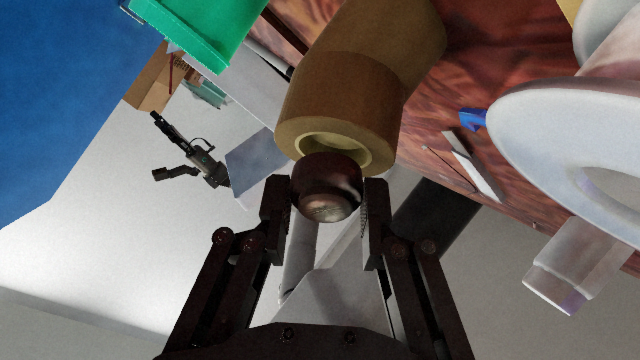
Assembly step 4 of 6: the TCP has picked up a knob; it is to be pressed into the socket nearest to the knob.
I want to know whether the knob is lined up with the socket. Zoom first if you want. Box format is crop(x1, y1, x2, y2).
crop(270, 80, 440, 250)
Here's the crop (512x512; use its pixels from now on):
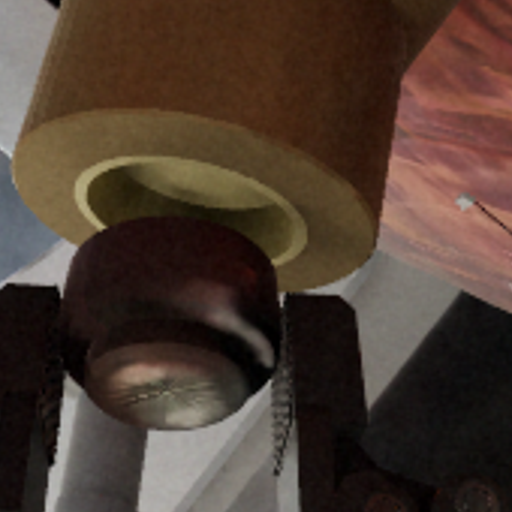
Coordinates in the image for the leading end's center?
(171, 284)
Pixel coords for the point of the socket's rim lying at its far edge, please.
(179, 260)
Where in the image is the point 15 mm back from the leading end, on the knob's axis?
(166, 378)
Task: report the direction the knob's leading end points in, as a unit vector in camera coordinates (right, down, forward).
[0.06, -0.81, 0.59]
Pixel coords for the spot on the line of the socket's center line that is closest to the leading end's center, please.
(170, 297)
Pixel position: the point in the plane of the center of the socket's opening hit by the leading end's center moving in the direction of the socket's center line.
(190, 204)
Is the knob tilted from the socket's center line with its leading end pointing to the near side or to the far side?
far side
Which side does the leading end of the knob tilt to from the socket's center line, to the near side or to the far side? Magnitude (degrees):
far side, 16°
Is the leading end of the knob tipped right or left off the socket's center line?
left
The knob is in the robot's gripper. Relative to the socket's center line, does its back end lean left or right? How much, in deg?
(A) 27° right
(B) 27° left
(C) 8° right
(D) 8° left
C
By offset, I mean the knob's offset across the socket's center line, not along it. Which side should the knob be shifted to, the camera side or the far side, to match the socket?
The far side, 4.7 mm.
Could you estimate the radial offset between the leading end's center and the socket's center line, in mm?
4.8 mm
